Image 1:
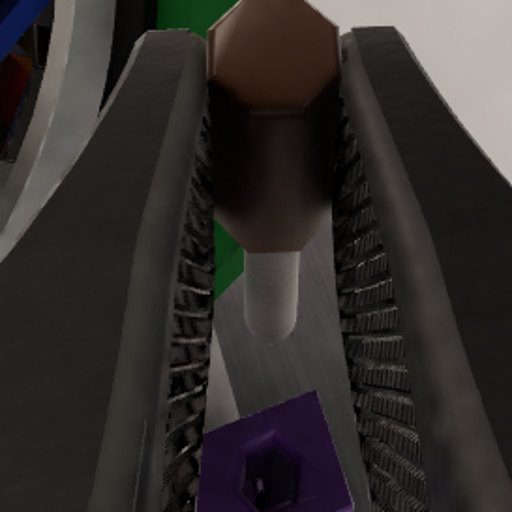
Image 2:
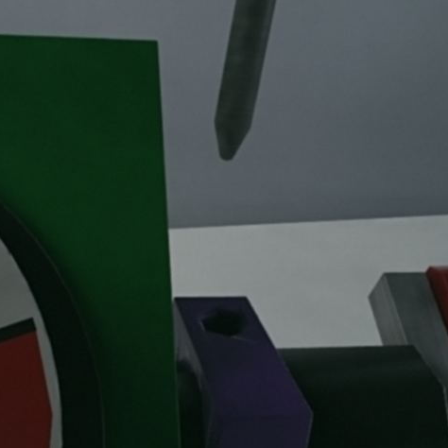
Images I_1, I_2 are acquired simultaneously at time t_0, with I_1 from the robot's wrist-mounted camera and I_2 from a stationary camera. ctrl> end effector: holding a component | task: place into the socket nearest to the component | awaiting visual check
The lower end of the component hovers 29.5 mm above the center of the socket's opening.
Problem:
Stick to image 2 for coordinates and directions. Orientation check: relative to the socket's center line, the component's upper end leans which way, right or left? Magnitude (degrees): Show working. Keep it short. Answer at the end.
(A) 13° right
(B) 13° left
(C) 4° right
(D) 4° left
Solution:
Lower end at (225, 159)
20 mm back along its center line: (248, 37)
If it were straight, that would be at (240, 35)
The difference has a component of 8.5 px right
At about 6.57 px/mm, that's 8.5 / 6.57 = 1.3 mm
Its upper end leans asin(1.3 / 20) = 4° that way, so its lower end points left
So: C

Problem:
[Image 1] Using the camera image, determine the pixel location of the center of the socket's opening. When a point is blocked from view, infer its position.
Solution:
(266, 473)

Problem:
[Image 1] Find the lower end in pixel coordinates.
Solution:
(270, 335)

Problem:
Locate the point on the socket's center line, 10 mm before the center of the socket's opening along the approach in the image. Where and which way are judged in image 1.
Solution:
(267, 438)

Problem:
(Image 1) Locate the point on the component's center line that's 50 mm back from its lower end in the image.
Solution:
(273, 108)

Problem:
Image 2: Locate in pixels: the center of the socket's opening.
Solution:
(223, 321)

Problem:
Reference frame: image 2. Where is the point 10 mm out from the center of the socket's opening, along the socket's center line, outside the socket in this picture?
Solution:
(229, 270)

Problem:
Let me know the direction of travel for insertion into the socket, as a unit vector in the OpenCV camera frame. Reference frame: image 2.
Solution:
[-0.07, 0.92, 0.40]

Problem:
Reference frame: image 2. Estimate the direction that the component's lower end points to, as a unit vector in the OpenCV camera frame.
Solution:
[-0.13, 0.90, 0.41]

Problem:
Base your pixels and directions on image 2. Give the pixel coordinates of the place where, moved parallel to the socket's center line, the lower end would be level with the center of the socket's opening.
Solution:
(207, 318)

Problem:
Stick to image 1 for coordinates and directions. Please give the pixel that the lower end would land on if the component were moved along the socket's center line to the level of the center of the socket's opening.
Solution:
(268, 447)

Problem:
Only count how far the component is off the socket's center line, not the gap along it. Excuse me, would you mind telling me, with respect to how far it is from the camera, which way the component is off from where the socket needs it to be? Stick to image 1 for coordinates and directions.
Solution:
Too far from the camera

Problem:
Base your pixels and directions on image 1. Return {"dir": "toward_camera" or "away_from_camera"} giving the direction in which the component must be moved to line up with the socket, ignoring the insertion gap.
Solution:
{"dir": "toward_camera"}
